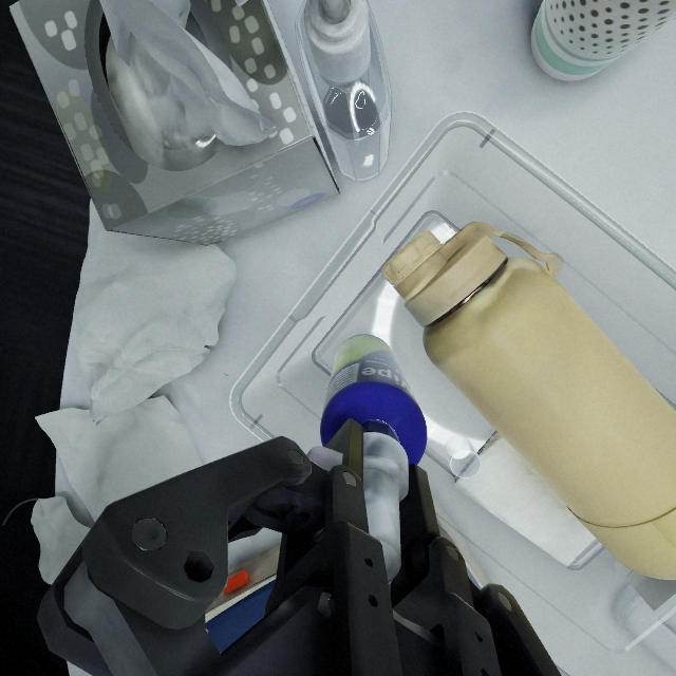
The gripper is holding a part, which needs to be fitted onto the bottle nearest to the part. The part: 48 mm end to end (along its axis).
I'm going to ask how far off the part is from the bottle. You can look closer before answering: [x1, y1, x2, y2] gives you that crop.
[310, 400, 460, 550]
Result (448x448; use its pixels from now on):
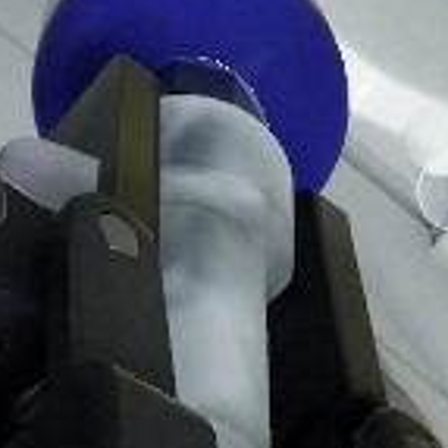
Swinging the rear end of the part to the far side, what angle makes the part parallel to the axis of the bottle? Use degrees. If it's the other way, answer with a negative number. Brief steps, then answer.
Leading end at (190, 179)
30 mm back along its center line: (176, 345)
If it were straight, that would be at (184, 299)
The difference has a component of 49.9 px to the far side
At about 8.02 px/mm, that's 49.9 / 8.02 = 6.2 mm
Its rear end leans asin(6.2 / 30) = 12° that way, so its leading end points to the near side
Final answer: -12
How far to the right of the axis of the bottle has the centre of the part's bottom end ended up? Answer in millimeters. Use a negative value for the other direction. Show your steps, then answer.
Leading end at (190, 179), bottle at (187, 165)
Gap along the axis ≈ 4.5 mm
Pushed straight on, it lands at (191, 164)
Its miss has a component of 3.6 px right
Scale that way ≈ 7.03 px/mm
Offset = 3.6 / 7.03 = 0.5 mm
Final answer: 0.5
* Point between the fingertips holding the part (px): (186, 183)
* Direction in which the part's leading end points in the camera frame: [0.14, -0.36, 0.92]
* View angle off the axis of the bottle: 25 degrees
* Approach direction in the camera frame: [0.11, -0.16, 0.98]
